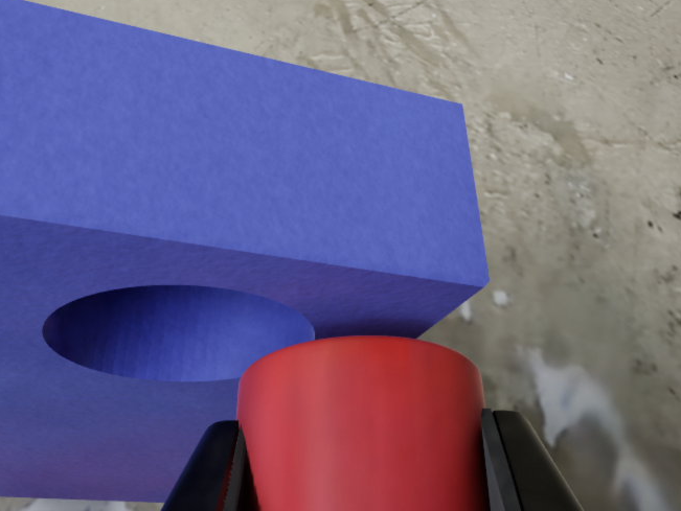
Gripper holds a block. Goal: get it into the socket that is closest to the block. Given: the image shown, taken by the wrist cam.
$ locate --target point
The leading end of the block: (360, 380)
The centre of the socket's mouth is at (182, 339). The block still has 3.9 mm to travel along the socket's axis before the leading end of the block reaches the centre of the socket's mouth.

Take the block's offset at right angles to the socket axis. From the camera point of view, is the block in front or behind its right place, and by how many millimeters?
Behind, 3.5 mm

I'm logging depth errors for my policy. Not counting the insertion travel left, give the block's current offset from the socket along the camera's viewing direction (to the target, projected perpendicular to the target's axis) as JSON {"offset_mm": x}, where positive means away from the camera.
{"offset_mm": 3.5}

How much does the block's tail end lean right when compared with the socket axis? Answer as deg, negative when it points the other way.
-1.0

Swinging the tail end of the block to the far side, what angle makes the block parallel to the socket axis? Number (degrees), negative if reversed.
+1.9
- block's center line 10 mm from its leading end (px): (362, 472)
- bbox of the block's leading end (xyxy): [239, 332, 480, 418]
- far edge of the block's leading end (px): (350, 419)
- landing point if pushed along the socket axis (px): (359, 347)
